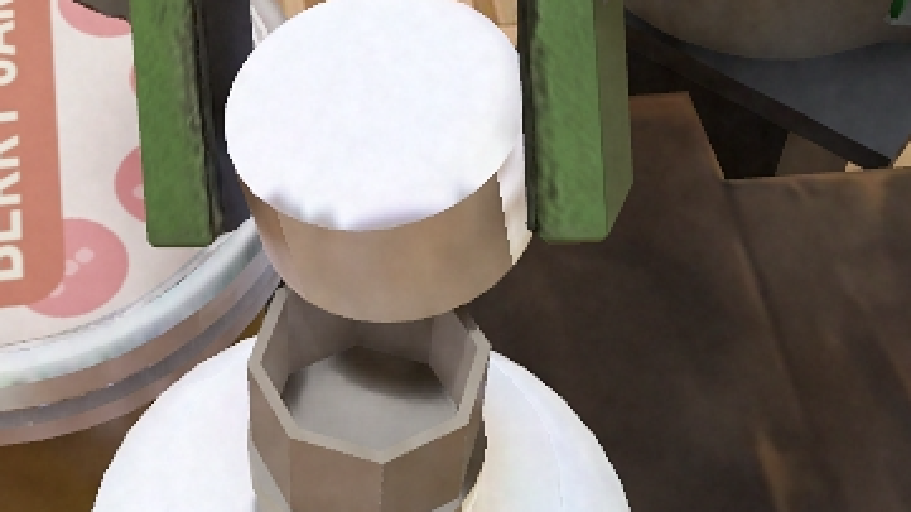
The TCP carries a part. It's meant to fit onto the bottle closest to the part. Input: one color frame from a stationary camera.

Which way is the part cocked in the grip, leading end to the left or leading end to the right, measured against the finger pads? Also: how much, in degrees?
1° left

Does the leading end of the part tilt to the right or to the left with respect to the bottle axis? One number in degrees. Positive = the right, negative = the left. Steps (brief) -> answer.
Leading end at (398, 200)
20 mm back along its center line: (371, 94)
If it were straight, that would be at (404, 87)
The difference has a component of 32.5 px to the left
At about 9.33 px/mm, that's 32.5 / 9.33 = 3.5 mm
Its rear end leans asin(3.5 / 20) = 10° that way, so its leading end points to the right
So: 10

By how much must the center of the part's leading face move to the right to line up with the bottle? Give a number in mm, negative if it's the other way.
-2.4

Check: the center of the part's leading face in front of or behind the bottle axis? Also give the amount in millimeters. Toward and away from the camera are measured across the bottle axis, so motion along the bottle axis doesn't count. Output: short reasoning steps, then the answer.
Leading end at (398, 200), bottle at (369, 354)
Gap along the axis ≈ 6.5 mm
Pushed straight on, it lands at (396, 233)
Its miss has a component of 122.0 px away from the viewer
Scale that way ≈ 7.11 px/mm
Offset = 122.0 / 7.11 = 17.2 mm
So: 17.2 mm behind
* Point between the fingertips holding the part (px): (390, 217)
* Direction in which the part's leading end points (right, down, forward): [0.19, 0.60, 0.78]
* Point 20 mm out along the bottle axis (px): (373, 250)
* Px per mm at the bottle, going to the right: 8.9
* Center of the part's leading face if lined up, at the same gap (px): (371, 322)
